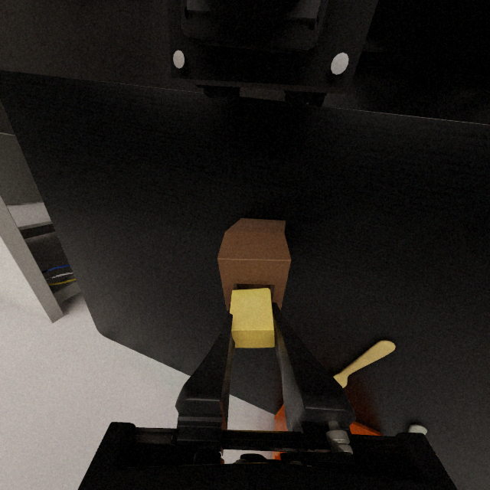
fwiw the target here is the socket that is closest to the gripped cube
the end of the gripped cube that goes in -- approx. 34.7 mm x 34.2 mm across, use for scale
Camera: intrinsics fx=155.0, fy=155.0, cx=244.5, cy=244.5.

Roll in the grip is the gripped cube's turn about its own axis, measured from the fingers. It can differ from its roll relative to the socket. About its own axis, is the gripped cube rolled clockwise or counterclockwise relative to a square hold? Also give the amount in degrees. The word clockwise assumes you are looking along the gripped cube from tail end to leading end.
8° counterclockwise

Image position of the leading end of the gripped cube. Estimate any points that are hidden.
(252,299)

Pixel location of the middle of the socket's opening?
(253,296)

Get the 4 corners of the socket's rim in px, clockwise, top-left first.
(232,283), (274,284), (271,307), (235,306)

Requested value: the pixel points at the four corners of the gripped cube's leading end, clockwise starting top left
(231,289), (270,287), (271,308), (238,309)

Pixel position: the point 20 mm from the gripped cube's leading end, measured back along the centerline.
(253,320)

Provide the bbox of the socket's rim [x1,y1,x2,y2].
[232, 283, 274, 307]

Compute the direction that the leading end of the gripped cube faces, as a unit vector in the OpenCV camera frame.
[0.03, -0.62, 0.79]

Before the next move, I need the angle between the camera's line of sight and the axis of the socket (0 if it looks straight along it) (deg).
56

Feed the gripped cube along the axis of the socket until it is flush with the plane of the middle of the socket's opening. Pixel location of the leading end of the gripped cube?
(252,295)

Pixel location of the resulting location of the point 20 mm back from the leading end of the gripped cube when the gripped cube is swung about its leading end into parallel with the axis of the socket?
(252,320)
